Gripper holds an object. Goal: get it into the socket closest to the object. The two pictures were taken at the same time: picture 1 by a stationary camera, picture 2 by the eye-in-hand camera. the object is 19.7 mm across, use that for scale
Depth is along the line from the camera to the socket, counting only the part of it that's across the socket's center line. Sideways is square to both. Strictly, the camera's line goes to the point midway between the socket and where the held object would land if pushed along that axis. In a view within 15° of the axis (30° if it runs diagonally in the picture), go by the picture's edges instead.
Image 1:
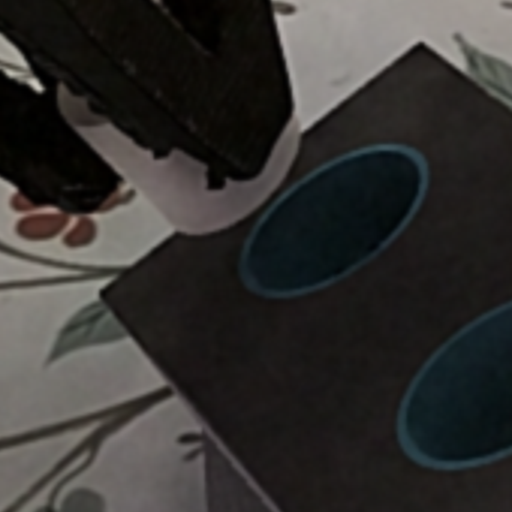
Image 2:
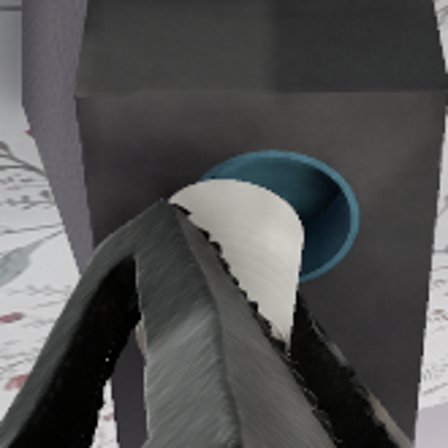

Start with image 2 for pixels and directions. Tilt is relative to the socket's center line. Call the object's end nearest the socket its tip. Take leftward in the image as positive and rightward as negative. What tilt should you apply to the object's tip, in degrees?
7°

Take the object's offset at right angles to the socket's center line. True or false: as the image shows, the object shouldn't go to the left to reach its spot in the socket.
True

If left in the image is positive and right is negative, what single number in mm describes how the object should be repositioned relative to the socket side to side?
-6 mm

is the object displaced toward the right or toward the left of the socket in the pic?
toward the left

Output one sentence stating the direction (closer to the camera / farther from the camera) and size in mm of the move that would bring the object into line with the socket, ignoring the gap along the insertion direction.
Move it 7 mm farther from the camera.

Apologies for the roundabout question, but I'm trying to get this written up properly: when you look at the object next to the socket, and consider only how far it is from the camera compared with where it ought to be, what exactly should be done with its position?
Move it farther from the camera

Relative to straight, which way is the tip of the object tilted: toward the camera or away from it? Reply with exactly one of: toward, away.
toward
